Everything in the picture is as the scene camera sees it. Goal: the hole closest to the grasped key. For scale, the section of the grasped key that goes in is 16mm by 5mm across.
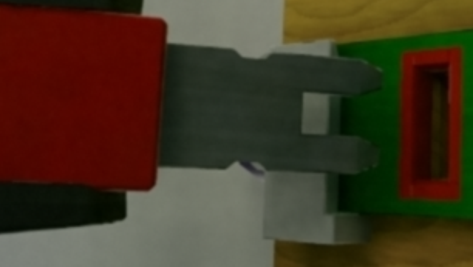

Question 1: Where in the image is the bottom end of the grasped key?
[378, 117]
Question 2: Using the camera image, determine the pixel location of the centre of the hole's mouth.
[430, 123]
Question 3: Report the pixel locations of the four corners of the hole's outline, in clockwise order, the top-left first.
[414, 68], [447, 65], [446, 181], [412, 181]
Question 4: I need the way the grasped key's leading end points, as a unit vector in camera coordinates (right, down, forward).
[0.91, 0.09, 0.40]
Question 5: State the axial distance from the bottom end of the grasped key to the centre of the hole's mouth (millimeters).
12.1 mm
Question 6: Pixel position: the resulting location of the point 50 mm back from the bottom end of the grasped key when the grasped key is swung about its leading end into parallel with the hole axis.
[56, 86]
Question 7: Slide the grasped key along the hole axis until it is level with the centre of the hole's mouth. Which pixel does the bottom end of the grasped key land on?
[431, 122]
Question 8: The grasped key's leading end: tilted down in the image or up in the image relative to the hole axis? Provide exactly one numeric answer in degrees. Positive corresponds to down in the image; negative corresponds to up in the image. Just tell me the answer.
-2
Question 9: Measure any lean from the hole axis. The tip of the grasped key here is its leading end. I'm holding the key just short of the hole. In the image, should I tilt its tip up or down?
Down
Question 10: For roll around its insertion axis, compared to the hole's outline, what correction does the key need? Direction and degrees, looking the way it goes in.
Counterclockwise 3°
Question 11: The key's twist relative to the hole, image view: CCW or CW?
CW
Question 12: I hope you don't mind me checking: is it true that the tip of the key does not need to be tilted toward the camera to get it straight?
Yes
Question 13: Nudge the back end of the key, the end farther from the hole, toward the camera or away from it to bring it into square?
Toward the camera
